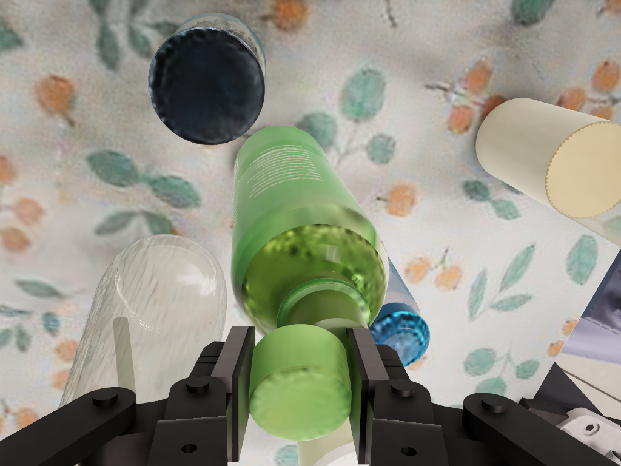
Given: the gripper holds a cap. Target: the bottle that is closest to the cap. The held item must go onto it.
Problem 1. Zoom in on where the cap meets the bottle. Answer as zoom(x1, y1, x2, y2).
zoom(190, 216, 440, 466)
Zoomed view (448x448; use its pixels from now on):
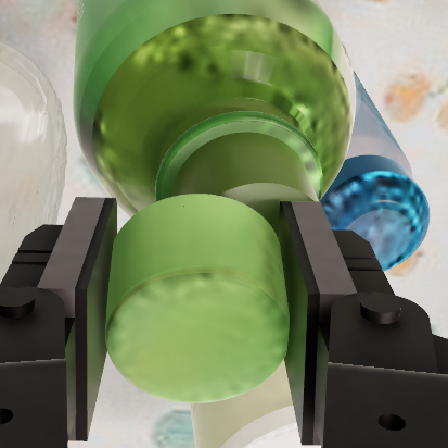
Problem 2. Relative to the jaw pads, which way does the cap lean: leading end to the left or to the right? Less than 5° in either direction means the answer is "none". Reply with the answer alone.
none
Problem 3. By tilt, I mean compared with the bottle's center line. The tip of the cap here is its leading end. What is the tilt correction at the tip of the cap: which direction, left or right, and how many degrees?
Left, 6°
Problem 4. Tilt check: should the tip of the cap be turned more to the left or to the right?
left
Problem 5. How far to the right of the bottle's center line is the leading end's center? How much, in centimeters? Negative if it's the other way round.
-1.06
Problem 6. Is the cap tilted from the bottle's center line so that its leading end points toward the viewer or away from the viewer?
Toward
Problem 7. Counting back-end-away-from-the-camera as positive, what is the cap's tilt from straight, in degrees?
4 degrees
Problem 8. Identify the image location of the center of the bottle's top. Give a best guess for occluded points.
x=256, y=247
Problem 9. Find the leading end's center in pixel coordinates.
x=196, y=261
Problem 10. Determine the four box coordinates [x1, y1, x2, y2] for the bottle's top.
[181, 182, 329, 307]
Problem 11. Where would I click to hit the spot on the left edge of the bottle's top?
x=182, y=265
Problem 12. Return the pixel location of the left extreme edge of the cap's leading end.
x=111, y=275
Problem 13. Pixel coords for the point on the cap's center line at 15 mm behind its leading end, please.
x=198, y=328
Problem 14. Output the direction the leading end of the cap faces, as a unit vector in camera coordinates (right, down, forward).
[-0.04, -0.48, 0.88]
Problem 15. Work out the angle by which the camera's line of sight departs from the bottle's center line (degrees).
38°
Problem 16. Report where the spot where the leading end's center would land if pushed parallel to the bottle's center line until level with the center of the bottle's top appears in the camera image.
x=194, y=254
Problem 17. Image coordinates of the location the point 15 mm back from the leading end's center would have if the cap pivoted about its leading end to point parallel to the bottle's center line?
x=206, y=321
